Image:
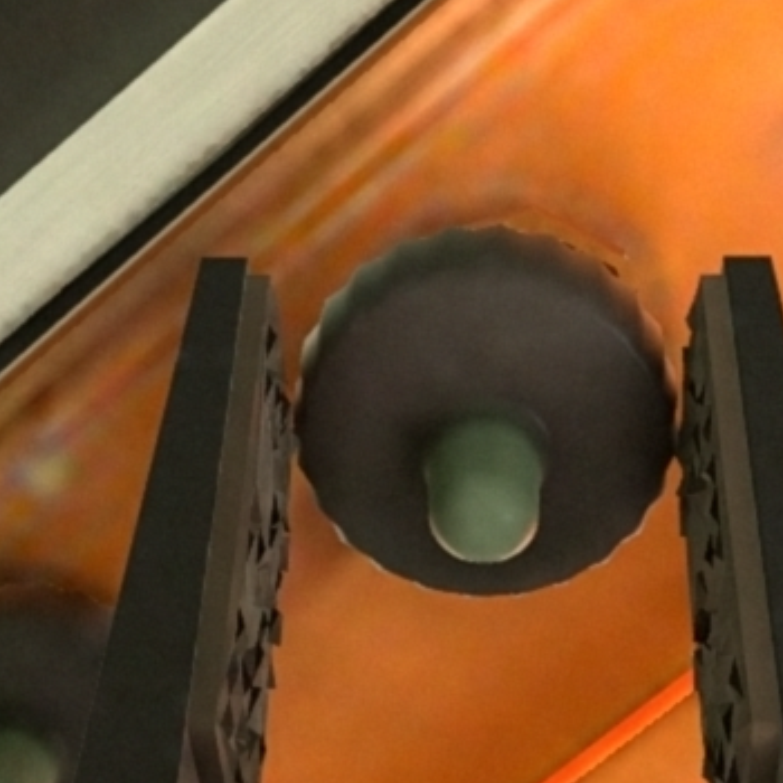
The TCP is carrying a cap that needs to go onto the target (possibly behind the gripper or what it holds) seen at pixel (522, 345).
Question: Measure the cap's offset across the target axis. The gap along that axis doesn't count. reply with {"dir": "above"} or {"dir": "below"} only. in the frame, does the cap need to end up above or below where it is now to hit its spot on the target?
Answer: {"dir": "below"}
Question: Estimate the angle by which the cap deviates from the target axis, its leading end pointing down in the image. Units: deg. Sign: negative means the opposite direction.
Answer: -13
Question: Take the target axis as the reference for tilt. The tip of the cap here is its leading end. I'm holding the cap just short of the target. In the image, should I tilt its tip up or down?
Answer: Down
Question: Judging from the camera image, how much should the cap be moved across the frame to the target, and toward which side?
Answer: 4 mm toward the right
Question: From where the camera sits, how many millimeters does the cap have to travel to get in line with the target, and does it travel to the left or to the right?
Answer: 4 mm, to the right
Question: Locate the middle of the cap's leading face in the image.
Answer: [485, 392]
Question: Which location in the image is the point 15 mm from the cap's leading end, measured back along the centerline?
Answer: [483, 473]
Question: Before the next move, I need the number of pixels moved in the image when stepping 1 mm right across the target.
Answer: 8.8
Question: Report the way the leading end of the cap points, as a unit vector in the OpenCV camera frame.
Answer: [0.06, -0.40, 0.91]
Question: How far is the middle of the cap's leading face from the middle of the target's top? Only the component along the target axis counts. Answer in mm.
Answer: Unclear from nearly end-on: roughly 24 to 46 mm. A look from the side would help.
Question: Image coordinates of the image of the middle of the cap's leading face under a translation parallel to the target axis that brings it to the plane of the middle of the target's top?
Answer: [486, 315]
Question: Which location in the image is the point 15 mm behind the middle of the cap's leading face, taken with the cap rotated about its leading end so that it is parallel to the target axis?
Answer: [484, 437]
